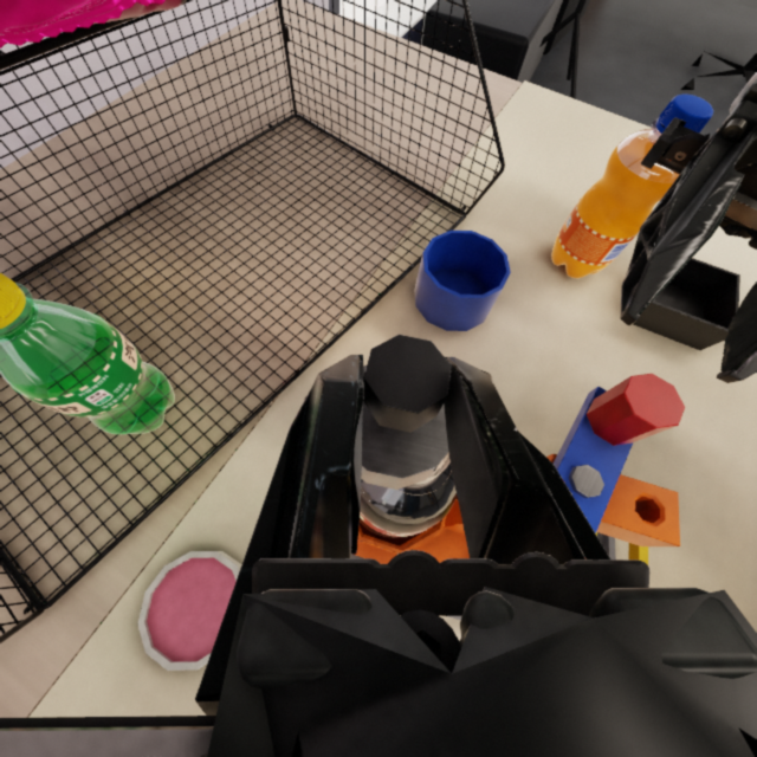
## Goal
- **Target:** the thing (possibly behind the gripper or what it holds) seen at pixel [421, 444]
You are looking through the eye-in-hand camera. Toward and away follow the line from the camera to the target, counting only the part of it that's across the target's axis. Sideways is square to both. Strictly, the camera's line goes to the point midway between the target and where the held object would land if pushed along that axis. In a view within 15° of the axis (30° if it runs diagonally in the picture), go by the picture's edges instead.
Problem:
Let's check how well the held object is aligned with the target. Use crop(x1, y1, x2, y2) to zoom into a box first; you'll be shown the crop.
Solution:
crop(260, 310, 470, 520)
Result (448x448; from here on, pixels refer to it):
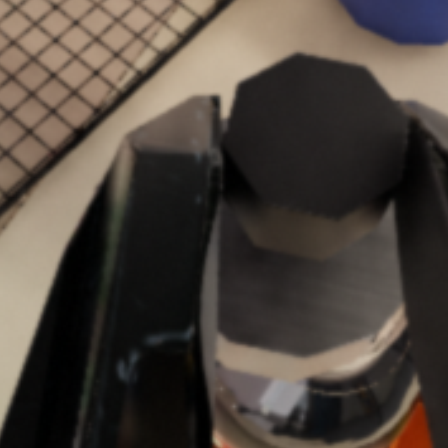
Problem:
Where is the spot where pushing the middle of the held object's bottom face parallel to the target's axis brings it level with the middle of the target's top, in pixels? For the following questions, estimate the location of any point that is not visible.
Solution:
(277, 278)
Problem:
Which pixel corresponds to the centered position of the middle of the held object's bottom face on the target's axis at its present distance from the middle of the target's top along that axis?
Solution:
(356, 268)
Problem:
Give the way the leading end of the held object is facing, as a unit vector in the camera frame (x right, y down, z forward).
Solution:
[-0.05, 0.44, 0.89]
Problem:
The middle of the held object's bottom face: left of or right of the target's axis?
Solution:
left
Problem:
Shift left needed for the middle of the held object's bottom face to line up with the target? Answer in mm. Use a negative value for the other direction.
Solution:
-11.4
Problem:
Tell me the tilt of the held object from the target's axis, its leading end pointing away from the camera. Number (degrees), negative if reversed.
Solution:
-1
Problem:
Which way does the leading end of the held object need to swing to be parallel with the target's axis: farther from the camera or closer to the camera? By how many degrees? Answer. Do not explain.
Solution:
1° farther
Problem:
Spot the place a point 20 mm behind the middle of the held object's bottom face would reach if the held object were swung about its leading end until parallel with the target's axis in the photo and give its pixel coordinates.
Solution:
(295, 219)
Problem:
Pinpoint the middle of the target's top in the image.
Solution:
(344, 286)
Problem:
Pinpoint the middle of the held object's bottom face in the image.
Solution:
(282, 260)
